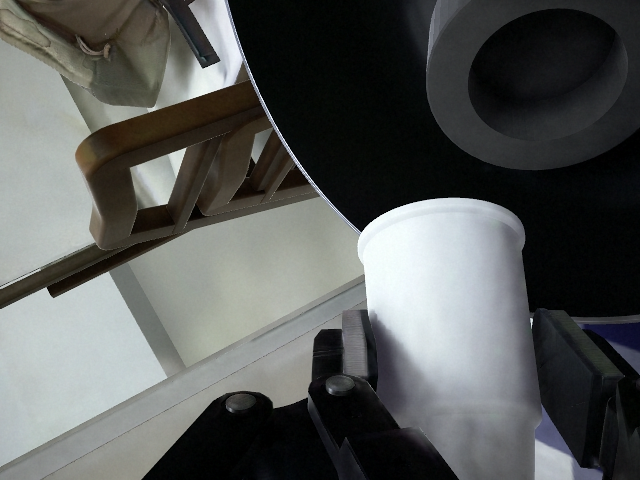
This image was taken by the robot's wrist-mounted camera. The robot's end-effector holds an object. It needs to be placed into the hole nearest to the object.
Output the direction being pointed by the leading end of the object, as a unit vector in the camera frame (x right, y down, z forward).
[0.00, -0.87, 0.50]

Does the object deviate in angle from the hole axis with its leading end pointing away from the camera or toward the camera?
Toward

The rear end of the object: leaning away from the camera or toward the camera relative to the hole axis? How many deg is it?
Away, 15 degrees

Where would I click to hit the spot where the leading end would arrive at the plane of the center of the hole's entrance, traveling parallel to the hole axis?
[445, 97]

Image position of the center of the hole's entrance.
[545, 80]

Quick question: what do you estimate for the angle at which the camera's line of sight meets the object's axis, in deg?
61 degrees

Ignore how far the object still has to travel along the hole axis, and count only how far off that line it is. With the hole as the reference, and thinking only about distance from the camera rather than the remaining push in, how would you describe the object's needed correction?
Closer to the camera

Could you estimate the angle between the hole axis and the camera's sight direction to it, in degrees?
33 degrees

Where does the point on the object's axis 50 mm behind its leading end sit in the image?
[458, 424]

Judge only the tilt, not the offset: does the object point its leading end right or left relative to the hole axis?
Left

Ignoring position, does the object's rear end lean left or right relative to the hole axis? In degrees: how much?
Right, 5 degrees

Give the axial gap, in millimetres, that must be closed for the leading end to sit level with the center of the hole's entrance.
71 mm

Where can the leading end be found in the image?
[439, 242]

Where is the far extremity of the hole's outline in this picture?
[544, 140]
